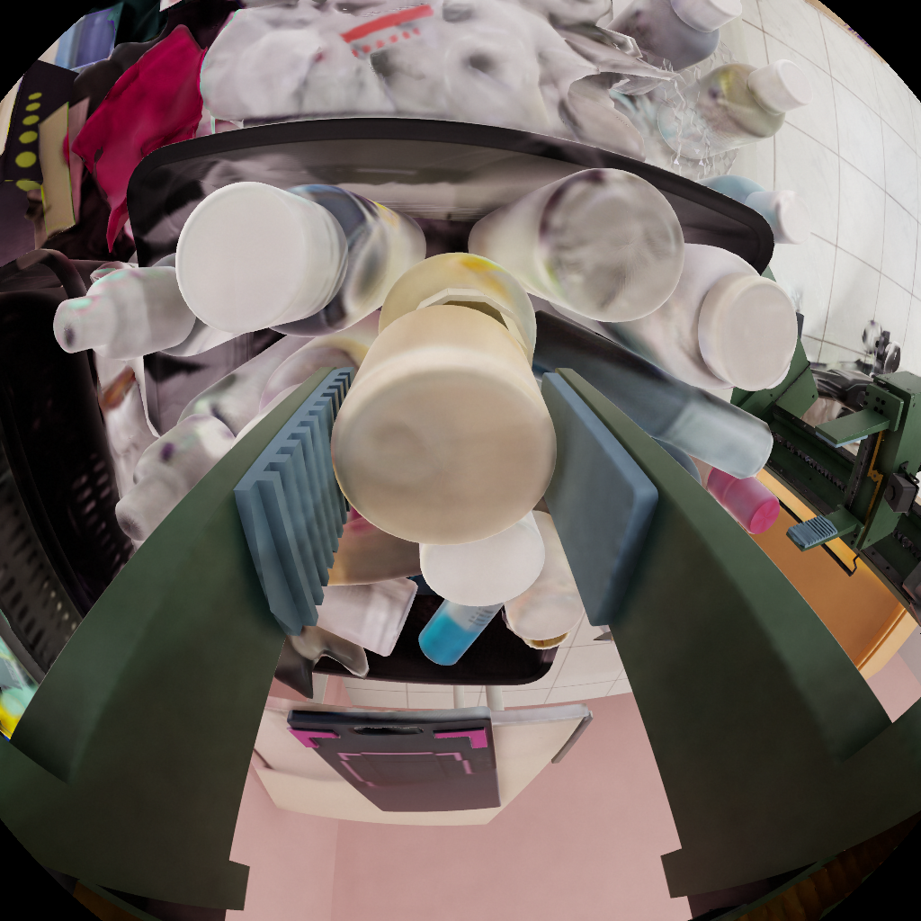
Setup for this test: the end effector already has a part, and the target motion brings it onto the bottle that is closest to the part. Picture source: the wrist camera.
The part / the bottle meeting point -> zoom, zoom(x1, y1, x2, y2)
zoom(320, 230, 610, 520)
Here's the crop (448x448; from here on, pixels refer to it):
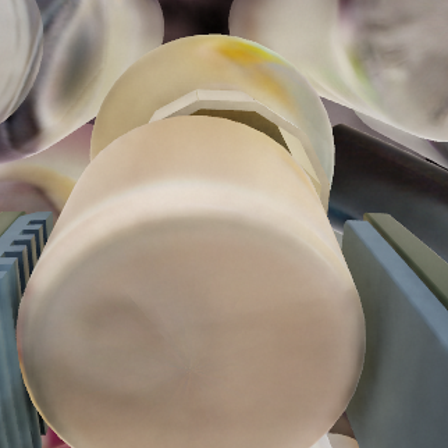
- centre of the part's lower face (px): (194, 243)
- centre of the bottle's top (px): (223, 206)
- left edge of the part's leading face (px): (66, 259)
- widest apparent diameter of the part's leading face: 260 px
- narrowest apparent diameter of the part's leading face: 236 px
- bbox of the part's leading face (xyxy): [64, 115, 324, 351]
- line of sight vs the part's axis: 24°
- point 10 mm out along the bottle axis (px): (227, 223)
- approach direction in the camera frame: [-0.04, -0.46, 0.88]

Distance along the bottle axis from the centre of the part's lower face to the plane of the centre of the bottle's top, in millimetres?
Unclear from nearly end-on: probably 0 to 11 mm. A look from the side would help.
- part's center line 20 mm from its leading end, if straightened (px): (196, 292)
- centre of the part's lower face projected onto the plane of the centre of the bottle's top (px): (194, 235)

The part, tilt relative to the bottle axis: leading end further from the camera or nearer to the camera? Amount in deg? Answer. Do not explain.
7° nearer

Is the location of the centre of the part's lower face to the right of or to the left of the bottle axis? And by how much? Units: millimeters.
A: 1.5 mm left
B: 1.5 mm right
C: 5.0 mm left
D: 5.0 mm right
C

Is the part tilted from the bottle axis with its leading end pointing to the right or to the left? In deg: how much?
1° right

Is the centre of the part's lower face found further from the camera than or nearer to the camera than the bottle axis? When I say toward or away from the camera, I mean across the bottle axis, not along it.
further
